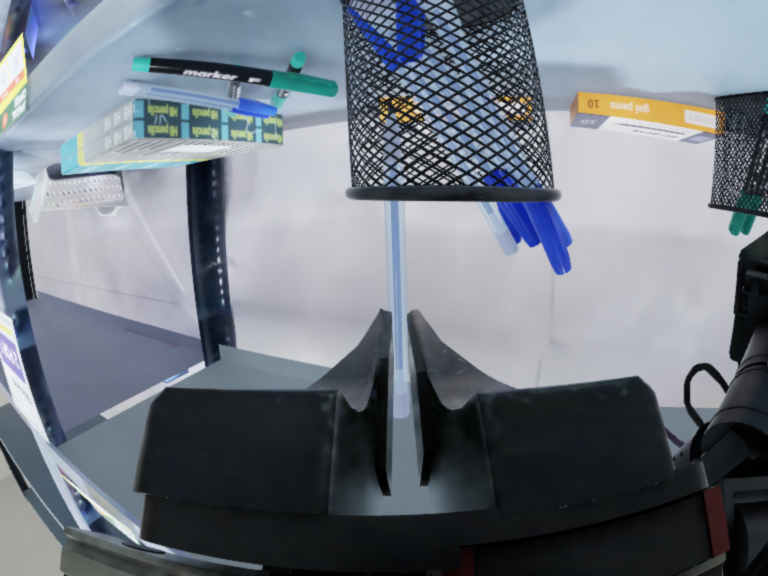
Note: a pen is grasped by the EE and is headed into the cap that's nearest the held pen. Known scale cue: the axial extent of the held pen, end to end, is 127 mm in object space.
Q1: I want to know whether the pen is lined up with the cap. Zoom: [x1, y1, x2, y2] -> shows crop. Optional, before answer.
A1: [330, 10, 430, 110]
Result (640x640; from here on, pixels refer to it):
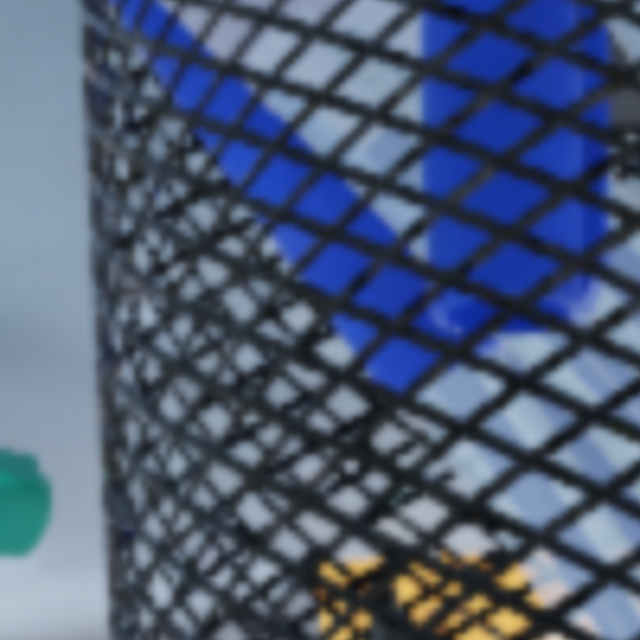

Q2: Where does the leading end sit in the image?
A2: x=386, y=571

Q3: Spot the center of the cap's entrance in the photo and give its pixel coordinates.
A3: x=508, y=316

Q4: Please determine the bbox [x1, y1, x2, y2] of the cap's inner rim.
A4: [444, 296, 571, 334]

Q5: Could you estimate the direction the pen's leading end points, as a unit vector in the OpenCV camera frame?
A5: [-0.04, -0.98, -0.21]

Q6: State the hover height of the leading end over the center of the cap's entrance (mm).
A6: 16.3

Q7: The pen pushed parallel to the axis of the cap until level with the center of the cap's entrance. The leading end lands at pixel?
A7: x=379, y=314

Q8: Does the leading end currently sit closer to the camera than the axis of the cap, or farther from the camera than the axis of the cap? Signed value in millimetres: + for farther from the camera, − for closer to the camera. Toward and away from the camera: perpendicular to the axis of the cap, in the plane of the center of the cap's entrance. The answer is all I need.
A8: -0.8

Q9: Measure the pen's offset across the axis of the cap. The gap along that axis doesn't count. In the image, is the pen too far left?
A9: Yes

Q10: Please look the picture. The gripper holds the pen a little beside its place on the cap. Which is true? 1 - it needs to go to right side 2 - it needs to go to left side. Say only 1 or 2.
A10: 1

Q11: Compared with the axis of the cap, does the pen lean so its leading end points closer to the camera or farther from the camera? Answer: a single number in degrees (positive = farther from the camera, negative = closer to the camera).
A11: 3
